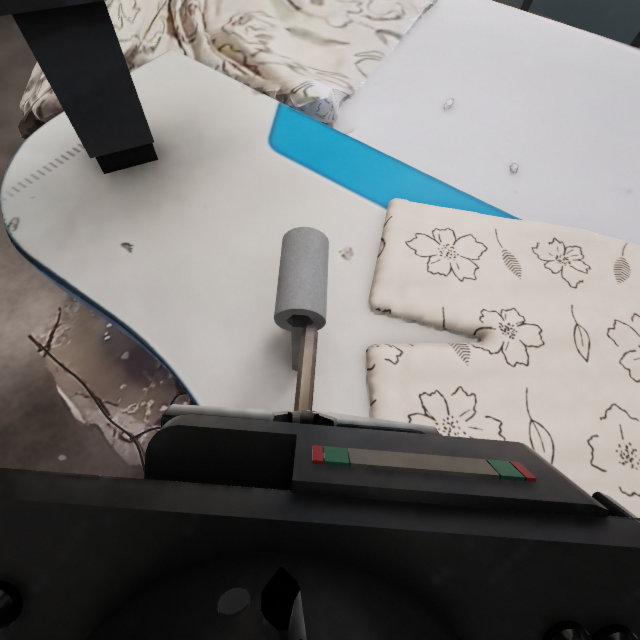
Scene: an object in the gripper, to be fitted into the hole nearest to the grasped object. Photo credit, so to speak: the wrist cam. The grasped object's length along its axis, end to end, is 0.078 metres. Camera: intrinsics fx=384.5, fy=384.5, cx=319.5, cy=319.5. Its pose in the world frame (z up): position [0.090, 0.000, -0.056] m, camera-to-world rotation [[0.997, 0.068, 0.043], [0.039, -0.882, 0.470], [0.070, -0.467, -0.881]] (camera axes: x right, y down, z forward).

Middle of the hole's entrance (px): (300, 321)
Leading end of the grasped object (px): (310, 327)
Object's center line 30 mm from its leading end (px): (304, 397)
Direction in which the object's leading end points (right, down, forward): [0.07, -0.87, 0.49]
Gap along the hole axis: 1.4 mm
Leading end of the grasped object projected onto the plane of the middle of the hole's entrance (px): (310, 324)
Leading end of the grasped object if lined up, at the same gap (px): (299, 324)
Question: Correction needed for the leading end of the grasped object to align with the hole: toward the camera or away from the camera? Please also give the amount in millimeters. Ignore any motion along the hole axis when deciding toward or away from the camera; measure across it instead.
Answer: Toward, 2.3 mm
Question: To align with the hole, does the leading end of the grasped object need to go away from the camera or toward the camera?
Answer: Toward
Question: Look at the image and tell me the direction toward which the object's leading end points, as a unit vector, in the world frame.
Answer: [0.03, 1.00, -0.02]
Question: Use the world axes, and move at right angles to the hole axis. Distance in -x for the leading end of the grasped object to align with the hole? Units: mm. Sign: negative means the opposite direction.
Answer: 4.4
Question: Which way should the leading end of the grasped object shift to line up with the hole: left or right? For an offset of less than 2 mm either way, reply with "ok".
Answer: Left
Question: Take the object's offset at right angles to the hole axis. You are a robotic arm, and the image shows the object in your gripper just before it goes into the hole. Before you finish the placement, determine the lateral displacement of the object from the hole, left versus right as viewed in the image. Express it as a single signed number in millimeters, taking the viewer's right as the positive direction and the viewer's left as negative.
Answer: +4.4 mm
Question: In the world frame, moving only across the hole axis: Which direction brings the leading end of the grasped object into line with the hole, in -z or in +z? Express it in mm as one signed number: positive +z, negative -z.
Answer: 2.3
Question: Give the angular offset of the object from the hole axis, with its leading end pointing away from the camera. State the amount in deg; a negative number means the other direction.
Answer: 1
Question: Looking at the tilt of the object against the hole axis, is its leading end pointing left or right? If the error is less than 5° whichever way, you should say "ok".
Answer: ok
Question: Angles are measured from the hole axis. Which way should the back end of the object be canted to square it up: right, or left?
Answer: It should be canted right.
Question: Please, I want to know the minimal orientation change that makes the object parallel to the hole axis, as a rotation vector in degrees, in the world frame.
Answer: [1, 0, 2]
